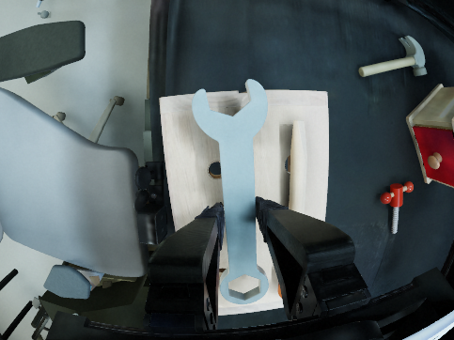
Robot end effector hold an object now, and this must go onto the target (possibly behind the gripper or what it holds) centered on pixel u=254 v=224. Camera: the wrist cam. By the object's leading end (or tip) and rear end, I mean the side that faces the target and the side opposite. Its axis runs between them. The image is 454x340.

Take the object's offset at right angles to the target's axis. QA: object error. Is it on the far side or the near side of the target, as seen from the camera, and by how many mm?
Near side, 26 mm

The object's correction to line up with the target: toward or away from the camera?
Away

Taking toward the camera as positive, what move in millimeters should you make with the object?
-26 mm

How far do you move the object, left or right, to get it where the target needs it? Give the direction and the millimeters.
5 mm right

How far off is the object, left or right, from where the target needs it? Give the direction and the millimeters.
5 mm left
